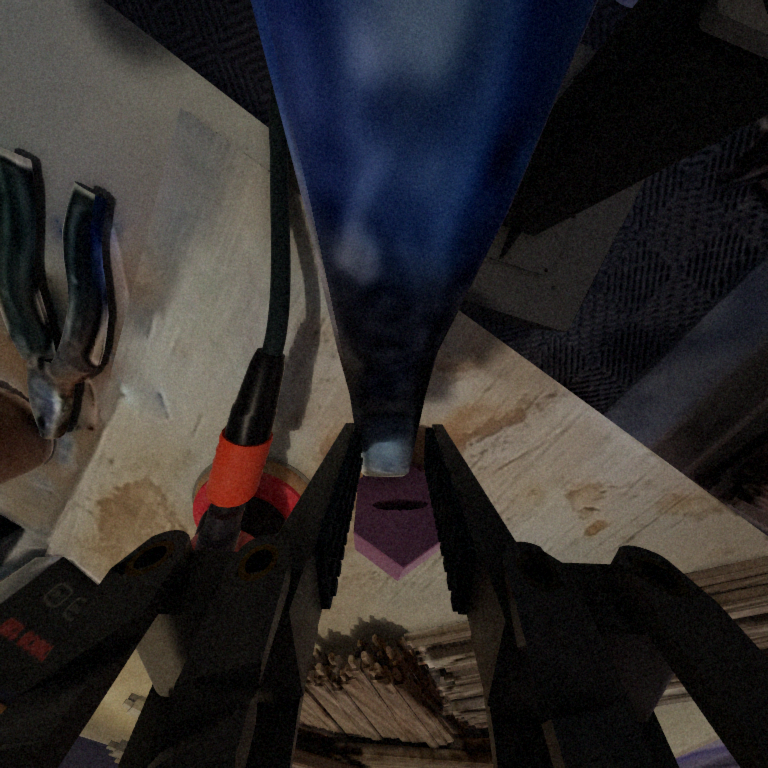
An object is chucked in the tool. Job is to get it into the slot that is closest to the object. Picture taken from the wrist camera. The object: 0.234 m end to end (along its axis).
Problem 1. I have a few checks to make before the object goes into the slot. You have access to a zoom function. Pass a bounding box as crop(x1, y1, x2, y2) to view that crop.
crop(280, 340, 520, 580)
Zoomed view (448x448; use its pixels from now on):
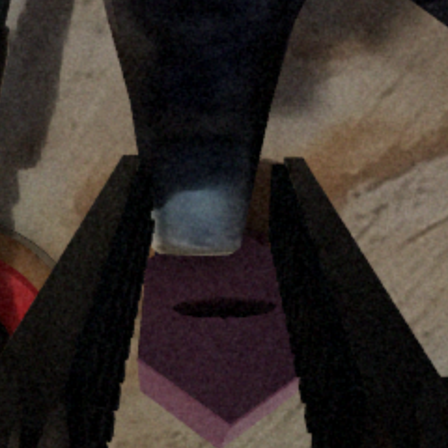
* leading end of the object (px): [195, 253]
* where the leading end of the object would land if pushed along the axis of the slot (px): [193, 267]
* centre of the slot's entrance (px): [225, 307]
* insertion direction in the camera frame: [-0.05, 0.75, 0.66]
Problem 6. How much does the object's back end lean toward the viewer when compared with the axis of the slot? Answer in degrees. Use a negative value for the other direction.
9
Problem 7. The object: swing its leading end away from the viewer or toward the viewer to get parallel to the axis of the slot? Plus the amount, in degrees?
9 degrees toward
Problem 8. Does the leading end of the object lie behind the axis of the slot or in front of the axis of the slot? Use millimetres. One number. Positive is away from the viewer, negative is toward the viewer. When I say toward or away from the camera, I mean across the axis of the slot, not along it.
10
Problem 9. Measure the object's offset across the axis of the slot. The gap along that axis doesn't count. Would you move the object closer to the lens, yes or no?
Yes
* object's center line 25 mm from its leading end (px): [198, 223]
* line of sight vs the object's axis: 18 degrees
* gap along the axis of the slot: 9 mm
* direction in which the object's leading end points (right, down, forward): [-0.04, 0.64, 0.77]
